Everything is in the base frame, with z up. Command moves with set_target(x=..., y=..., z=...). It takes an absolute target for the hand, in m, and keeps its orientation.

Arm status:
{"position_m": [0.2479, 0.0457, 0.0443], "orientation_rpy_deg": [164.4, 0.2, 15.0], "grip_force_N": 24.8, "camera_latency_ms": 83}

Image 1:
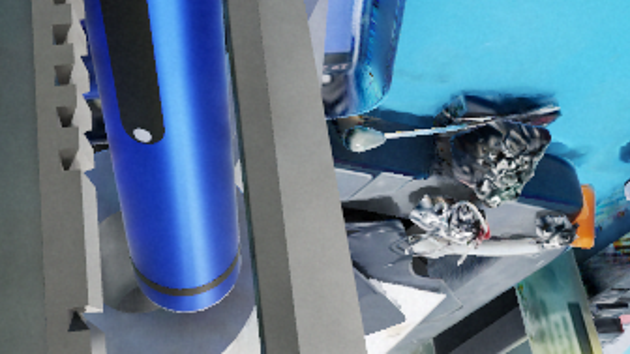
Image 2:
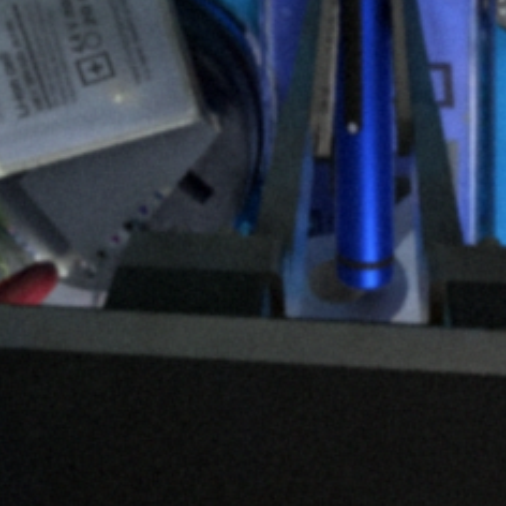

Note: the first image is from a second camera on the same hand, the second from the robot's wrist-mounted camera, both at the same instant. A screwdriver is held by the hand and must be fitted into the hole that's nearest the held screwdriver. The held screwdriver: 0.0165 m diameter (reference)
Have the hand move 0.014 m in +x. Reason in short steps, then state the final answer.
Now at [0.2479, 0.0457, 0.0443]
Move by [0.0140, 0.0000, 0.0000]
x: 0.2479 + 0.0140 = 0.2619
y: 0.0457 + 0.0000 = 0.0457
z: 0.0443 + 0.0000 = 0.0443
So: set_target(x=0.2619, y=0.0457, z=0.0443)
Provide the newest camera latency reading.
83 ms
